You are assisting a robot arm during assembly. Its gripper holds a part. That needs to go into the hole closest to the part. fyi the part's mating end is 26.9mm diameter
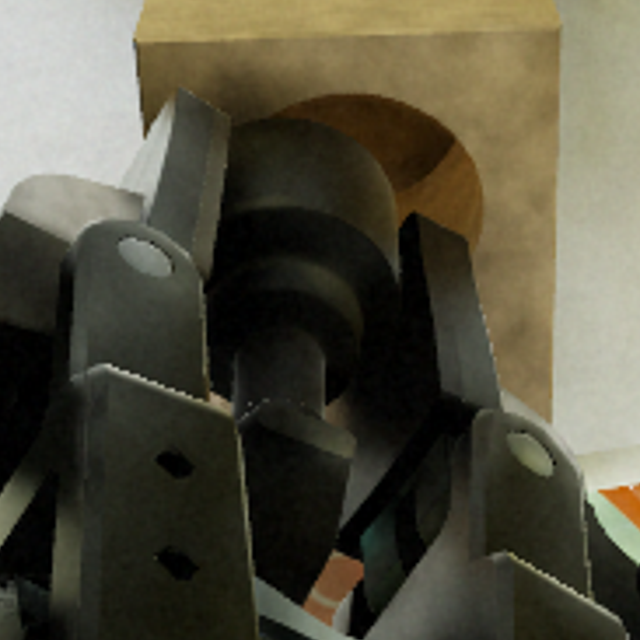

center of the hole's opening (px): (350, 211)
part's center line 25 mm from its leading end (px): (276, 330)
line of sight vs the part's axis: 28°
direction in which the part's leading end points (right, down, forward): [0.00, -0.35, 0.94]
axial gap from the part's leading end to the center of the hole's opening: 2.3 mm
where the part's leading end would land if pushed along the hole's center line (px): (284, 206)

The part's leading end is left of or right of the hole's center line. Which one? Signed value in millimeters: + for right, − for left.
-8.0

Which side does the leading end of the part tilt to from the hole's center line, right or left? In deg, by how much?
0°

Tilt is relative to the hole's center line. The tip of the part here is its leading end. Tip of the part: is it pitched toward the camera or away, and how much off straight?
Away, 3°
